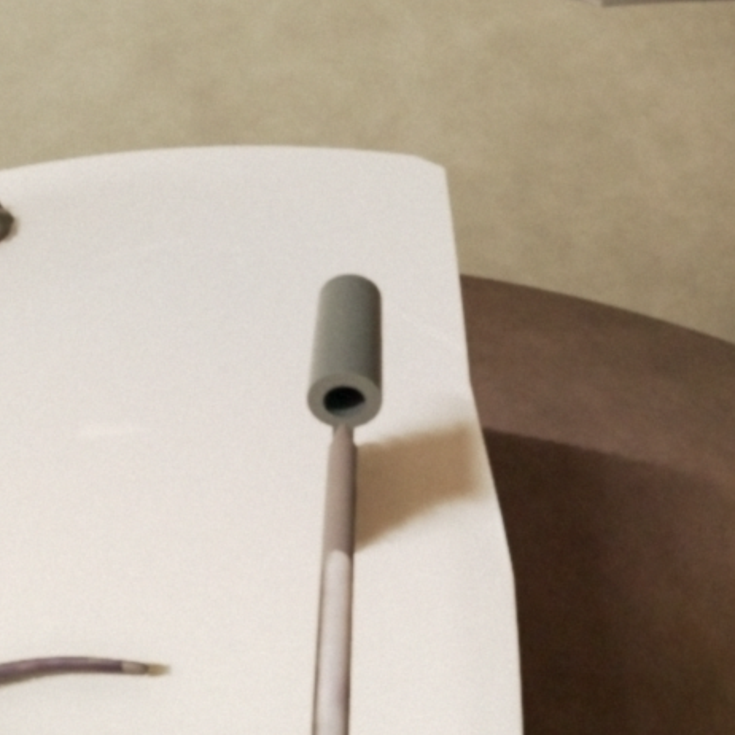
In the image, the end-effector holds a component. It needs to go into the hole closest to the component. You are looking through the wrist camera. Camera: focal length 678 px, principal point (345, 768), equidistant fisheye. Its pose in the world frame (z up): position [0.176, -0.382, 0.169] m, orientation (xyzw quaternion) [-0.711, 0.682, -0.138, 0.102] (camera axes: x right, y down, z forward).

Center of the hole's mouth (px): (344, 402)
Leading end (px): (343, 426)
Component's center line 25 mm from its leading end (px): (340, 506)
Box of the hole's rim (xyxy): [322, 385, 366, 417]
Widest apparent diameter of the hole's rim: 44 px
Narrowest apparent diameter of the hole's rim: 32 px
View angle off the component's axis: 40 deg
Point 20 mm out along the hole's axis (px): (341, 459)
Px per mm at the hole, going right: 4.3
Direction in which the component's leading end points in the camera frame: [0.03, -0.93, 0.36]
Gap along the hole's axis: 13.2 mm
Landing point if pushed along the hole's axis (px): (345, 390)
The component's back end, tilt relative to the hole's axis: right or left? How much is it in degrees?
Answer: 0 deg
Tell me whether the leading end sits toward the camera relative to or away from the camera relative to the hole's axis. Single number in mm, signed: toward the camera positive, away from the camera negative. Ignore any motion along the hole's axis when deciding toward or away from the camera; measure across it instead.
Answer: 3.7
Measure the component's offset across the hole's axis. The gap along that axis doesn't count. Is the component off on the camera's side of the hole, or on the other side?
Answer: the camera's side
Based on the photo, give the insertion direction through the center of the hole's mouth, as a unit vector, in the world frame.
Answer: [1.00, 0.00, 0.00]
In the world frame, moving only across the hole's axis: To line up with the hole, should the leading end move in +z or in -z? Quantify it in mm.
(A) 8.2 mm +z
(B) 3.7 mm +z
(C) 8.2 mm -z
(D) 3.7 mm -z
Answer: D
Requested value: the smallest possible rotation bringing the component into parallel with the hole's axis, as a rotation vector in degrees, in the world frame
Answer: [0, -2, 0]
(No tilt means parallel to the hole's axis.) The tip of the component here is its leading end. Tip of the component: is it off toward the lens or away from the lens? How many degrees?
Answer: Away from the lens, 2°
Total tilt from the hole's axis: 2 deg
